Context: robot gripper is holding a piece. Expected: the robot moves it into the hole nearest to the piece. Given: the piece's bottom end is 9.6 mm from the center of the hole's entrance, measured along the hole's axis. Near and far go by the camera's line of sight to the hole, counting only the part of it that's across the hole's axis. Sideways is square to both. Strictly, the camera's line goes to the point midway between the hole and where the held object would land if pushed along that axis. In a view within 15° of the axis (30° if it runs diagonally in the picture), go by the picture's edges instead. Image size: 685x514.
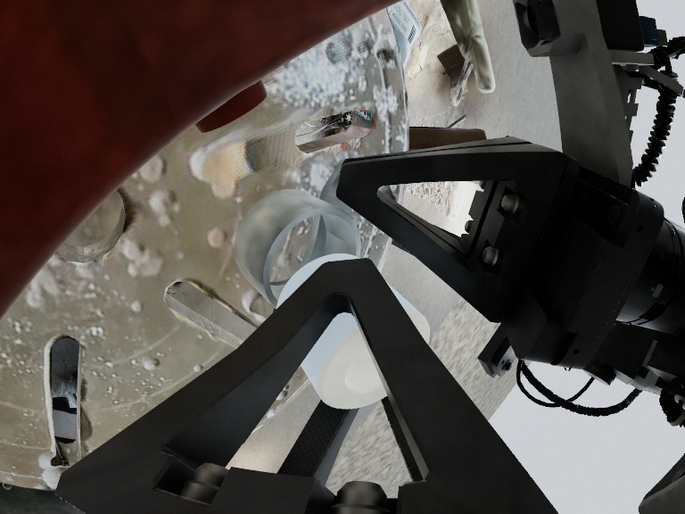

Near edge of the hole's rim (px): (283, 237)
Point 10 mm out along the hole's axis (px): (334, 277)
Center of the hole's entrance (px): (315, 264)
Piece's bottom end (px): (325, 299)
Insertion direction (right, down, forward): [-0.62, -0.40, 0.68]
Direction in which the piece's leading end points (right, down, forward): [-0.47, -0.46, 0.76]
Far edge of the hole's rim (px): (342, 286)
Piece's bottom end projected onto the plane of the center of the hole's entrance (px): (309, 285)
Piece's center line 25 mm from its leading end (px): (365, 349)
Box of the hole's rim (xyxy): [269, 214, 356, 310]
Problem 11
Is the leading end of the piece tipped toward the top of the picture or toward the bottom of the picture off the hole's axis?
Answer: Up
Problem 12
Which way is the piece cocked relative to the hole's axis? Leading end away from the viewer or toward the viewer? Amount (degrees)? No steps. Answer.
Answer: Away, 5.8 degrees
